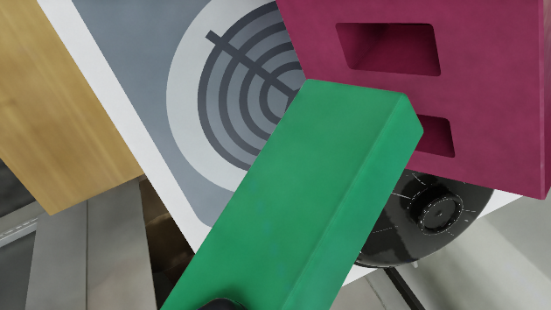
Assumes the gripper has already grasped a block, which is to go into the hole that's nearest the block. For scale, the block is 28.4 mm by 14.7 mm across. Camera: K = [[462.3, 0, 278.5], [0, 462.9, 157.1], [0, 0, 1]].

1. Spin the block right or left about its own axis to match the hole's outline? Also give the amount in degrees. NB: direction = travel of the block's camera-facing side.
right, 0.2°

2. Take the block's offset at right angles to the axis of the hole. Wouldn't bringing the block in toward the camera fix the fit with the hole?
No

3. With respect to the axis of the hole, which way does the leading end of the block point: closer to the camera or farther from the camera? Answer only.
closer

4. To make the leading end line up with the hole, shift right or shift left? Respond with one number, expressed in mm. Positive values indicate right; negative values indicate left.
-4.3

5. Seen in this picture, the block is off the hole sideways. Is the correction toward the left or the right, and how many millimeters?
Toward the left, 4.3 mm
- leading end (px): (364, 102)
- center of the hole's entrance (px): (385, 48)
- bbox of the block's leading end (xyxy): [305, 75, 427, 130]
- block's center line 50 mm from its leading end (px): (254, 289)
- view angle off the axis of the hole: 45.0°
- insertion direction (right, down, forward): [0.58, -0.68, 0.45]
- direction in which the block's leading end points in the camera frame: [0.51, -0.82, 0.26]
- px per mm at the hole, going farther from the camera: 2.7
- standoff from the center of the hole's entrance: 24.3 mm
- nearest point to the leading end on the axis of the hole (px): (339, 103)
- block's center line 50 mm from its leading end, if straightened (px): (232, 265)
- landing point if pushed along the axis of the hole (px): (410, 44)
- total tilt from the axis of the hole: 14.6°
